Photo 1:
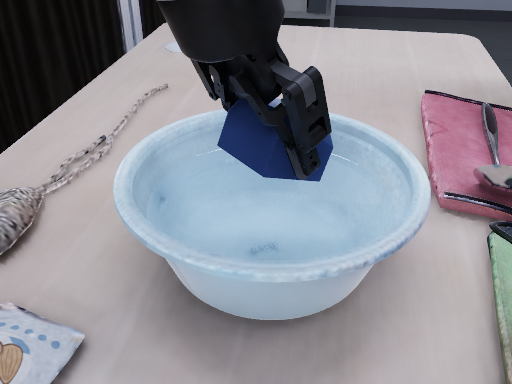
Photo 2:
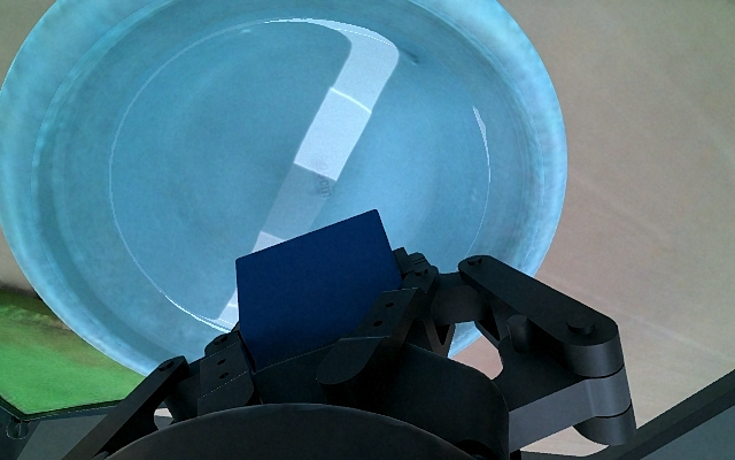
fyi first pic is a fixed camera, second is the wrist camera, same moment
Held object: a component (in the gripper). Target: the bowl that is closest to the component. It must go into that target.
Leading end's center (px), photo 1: (268, 163)
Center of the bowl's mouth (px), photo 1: (270, 181)
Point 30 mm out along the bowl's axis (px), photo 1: (271, 150)
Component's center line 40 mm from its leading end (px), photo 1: (284, 119)
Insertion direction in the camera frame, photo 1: [0.00, 0.83, 0.55]
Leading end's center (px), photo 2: (327, 264)
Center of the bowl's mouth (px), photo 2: (321, 248)
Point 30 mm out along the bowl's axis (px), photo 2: (324, 287)
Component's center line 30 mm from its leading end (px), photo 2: (340, 323)
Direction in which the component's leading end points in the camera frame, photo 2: [-0.26, -0.82, 0.52]
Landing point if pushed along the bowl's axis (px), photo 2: (325, 245)
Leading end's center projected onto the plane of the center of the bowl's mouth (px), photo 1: (268, 180)

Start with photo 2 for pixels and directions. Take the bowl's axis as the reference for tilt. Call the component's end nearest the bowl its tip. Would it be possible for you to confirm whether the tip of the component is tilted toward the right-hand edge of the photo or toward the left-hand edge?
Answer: It is tilted toward the left-hand edge.

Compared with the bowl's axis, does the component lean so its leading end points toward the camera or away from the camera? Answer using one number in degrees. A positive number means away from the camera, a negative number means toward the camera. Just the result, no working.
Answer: -22.7

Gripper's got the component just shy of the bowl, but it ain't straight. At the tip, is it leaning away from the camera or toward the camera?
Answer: Toward

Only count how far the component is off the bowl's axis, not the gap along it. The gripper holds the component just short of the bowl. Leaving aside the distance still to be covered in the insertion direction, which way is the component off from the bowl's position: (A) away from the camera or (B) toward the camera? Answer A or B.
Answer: B

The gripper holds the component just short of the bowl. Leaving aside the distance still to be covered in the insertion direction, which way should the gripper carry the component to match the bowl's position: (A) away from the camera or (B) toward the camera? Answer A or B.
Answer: A
